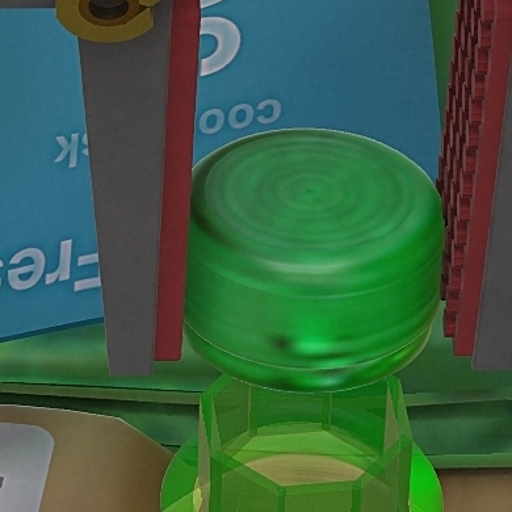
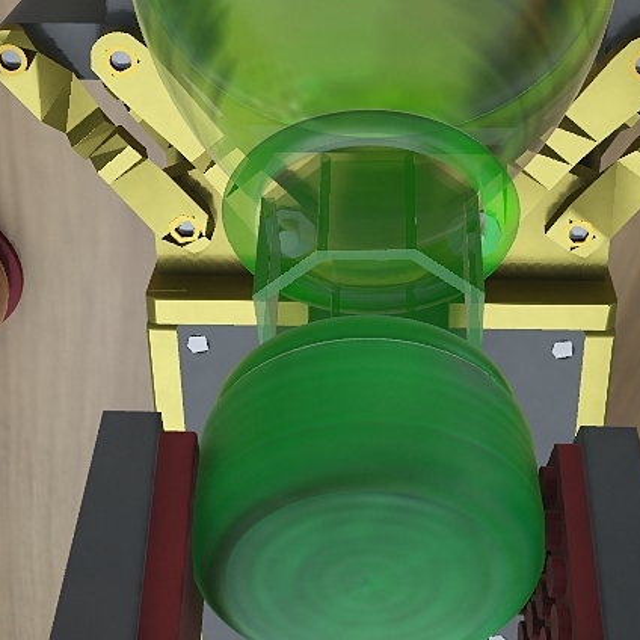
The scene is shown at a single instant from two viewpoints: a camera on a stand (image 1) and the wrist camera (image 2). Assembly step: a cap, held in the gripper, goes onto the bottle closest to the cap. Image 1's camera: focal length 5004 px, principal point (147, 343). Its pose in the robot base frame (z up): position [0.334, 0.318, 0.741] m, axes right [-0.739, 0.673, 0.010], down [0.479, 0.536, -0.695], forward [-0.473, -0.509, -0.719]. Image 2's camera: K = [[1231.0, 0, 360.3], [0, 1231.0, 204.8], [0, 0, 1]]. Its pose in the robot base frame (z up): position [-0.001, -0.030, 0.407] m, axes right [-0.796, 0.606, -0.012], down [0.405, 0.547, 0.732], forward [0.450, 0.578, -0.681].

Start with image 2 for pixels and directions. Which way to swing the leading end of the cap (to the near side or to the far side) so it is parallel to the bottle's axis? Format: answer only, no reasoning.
near side
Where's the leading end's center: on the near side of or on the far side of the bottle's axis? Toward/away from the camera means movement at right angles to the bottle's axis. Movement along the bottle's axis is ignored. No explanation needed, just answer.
near side
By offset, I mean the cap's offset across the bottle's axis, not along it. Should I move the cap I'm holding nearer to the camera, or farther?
I should move it farther.
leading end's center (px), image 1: (305, 320)
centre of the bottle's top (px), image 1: (305, 417)
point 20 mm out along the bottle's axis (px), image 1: (311, 292)
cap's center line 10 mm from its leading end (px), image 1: (307, 245)
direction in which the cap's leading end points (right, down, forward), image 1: [-0.01, 0.81, 0.58]
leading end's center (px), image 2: (365, 425)
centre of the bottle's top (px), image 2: (369, 324)
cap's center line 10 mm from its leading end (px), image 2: (366, 512)
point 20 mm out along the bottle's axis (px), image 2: (368, 501)
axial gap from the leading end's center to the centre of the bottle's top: 13.4 mm
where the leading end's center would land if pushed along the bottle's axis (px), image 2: (366, 310)
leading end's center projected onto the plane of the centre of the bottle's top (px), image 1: (301, 403)
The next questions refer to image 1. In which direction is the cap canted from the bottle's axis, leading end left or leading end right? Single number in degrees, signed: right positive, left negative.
0
